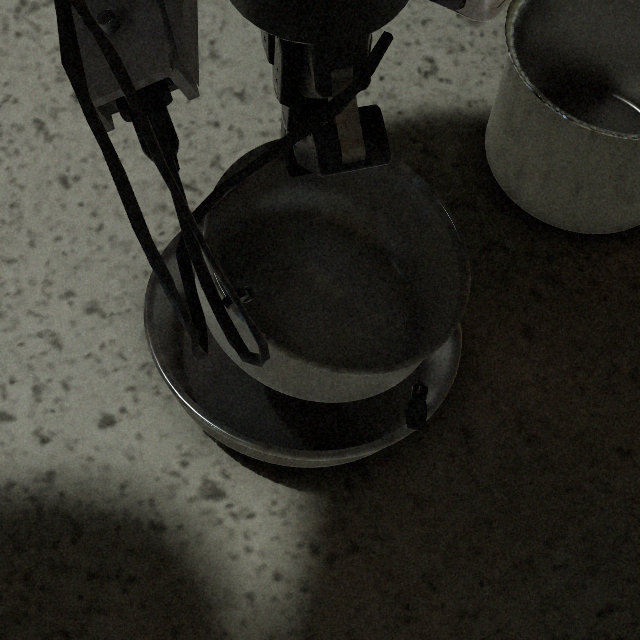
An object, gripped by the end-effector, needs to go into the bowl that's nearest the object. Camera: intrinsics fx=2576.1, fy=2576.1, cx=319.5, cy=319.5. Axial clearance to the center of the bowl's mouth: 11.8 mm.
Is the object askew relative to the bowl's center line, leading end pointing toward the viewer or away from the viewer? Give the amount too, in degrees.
Away, 2°

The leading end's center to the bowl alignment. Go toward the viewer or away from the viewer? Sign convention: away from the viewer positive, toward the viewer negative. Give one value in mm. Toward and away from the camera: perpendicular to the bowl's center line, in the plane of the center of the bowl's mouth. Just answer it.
-0.4

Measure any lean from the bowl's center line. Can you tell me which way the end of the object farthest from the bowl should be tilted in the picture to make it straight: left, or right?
Left

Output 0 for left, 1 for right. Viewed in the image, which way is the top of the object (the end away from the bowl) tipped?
1
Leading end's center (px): (308, 303)
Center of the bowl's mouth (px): (304, 320)
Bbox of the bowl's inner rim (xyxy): [152, 198, 452, 451]
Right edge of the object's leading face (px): (410, 340)
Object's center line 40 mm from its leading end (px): (337, 253)
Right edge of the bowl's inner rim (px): (452, 359)
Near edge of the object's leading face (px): (284, 394)
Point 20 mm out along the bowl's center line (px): (311, 293)
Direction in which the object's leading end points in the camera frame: [-0.30, 0.49, 0.82]
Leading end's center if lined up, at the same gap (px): (308, 304)
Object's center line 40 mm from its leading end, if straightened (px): (323, 246)
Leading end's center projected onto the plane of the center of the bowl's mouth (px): (304, 319)
